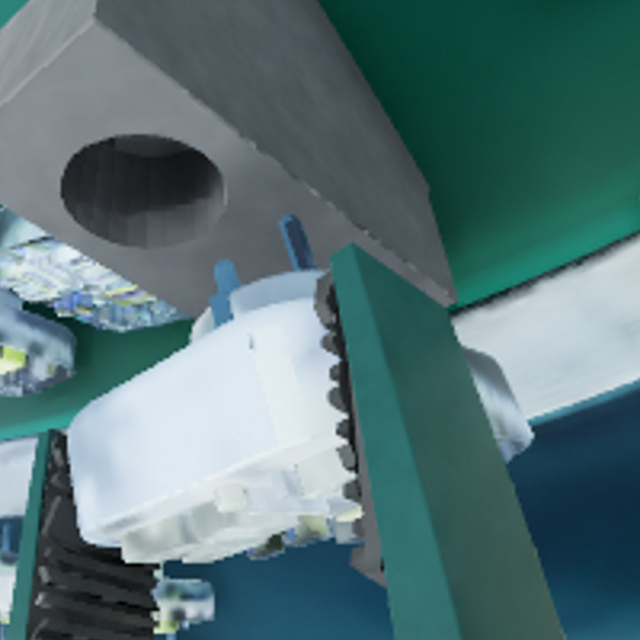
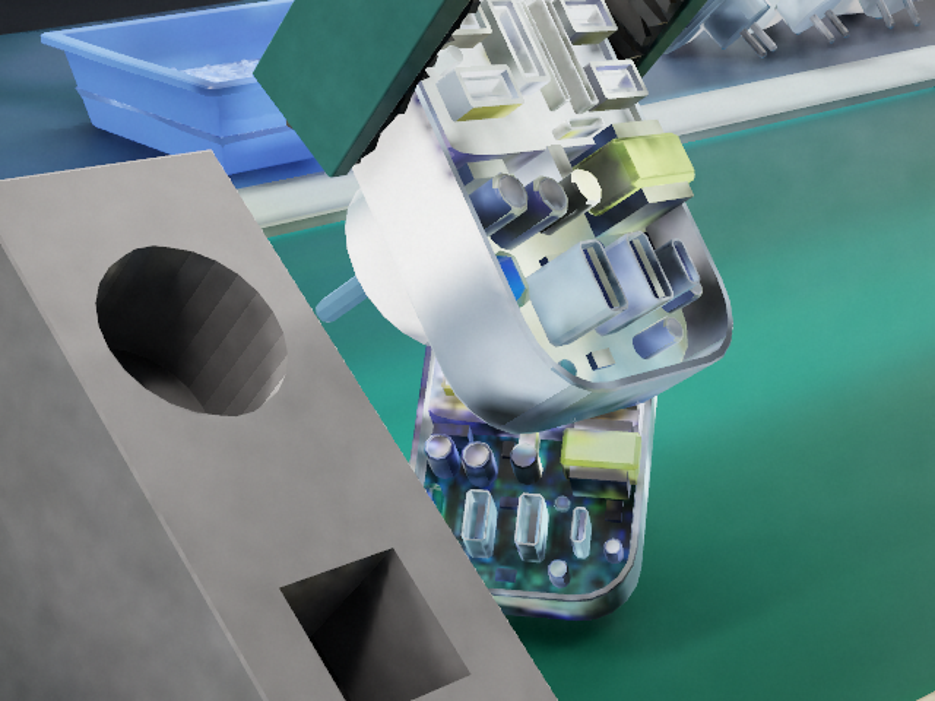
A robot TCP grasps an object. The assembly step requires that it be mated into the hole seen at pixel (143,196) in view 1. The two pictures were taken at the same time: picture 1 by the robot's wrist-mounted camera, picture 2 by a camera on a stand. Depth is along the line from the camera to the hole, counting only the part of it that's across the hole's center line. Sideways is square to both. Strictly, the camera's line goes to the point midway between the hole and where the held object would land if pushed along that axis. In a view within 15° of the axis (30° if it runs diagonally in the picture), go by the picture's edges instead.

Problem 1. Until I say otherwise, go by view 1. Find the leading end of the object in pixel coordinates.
(254, 240)
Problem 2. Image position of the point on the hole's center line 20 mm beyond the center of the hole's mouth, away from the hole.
(139, 262)
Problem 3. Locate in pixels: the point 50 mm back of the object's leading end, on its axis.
(321, 456)
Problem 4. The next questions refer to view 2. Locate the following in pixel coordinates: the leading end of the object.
(356, 308)
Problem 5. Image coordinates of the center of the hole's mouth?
(193, 329)
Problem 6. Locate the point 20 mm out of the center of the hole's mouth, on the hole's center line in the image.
(237, 266)
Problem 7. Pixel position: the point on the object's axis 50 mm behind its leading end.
(529, 186)
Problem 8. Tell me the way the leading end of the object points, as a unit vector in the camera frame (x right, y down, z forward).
[-0.64, 0.41, 0.64]
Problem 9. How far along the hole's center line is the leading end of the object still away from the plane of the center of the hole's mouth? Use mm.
18.5 mm
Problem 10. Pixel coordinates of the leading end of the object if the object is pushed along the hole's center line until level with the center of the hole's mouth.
(313, 363)
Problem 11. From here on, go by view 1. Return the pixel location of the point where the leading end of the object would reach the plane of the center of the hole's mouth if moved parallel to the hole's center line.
(249, 179)
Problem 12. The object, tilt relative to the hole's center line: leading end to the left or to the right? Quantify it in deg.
left, 11°
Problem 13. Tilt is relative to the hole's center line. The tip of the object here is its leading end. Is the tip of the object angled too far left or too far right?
Too far left
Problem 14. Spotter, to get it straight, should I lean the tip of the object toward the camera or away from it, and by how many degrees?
Away from the camera, 6°
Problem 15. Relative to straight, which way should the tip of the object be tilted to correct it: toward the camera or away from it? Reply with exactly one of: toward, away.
away
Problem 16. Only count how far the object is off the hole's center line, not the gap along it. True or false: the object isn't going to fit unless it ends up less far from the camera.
False
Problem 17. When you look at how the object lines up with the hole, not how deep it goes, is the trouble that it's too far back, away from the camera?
No
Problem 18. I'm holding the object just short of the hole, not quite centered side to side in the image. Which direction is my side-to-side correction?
Leftward.
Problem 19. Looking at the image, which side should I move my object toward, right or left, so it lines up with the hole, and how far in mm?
Left, 25.0 mm
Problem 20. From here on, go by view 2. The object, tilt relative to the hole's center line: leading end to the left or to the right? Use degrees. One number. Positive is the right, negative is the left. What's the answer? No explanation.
-12
